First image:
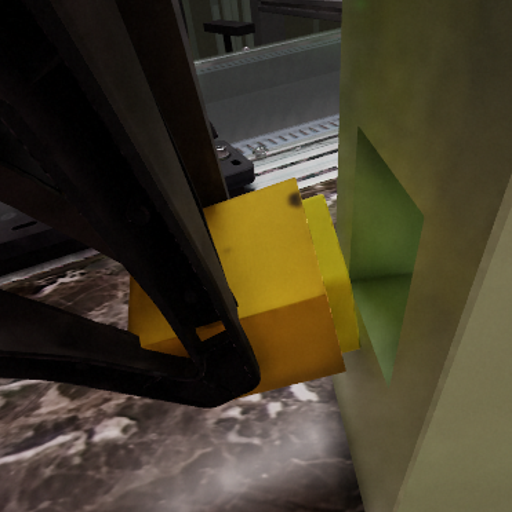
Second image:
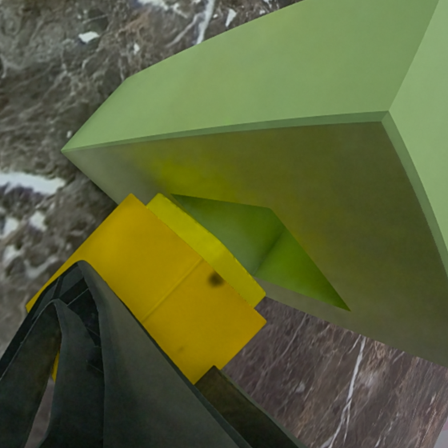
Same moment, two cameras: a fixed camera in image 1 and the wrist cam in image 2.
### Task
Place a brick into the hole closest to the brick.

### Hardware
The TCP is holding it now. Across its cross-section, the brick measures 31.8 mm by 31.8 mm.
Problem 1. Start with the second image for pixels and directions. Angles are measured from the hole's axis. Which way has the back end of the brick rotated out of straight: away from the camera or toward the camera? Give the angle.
Away from the camera, 9°
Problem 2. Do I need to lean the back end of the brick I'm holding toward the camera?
Yes.
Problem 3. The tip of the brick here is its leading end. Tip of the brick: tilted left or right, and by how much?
Right by 8°
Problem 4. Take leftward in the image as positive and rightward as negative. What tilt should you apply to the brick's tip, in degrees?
8°
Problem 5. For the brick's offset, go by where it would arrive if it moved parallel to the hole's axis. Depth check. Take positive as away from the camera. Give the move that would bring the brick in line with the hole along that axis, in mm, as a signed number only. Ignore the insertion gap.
-2
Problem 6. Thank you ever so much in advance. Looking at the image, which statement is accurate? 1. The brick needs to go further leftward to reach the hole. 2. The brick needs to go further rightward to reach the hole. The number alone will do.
2
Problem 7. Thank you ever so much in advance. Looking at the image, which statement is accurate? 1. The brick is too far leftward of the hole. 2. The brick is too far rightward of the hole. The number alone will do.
1
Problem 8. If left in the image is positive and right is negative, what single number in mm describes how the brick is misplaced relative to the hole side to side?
+10 mm
